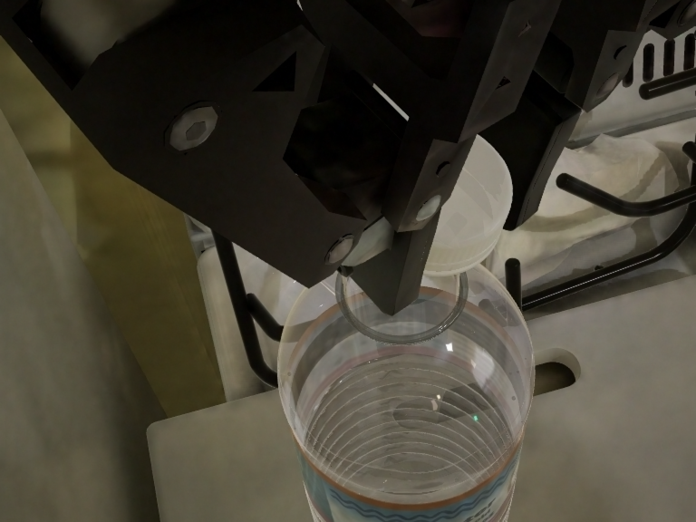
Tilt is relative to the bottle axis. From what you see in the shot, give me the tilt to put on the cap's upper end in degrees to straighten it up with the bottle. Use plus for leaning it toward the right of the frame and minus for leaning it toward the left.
-9°
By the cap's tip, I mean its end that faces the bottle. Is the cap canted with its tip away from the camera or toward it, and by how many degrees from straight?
Tip away from the camera, 8°
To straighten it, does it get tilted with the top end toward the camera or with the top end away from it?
Top away
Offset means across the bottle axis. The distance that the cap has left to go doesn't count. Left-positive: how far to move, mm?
6.5 mm
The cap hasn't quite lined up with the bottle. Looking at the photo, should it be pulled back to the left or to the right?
It should be pulled back to the left.
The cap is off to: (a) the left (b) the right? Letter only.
b
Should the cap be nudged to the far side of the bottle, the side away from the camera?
No
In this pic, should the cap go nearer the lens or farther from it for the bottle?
Nearer
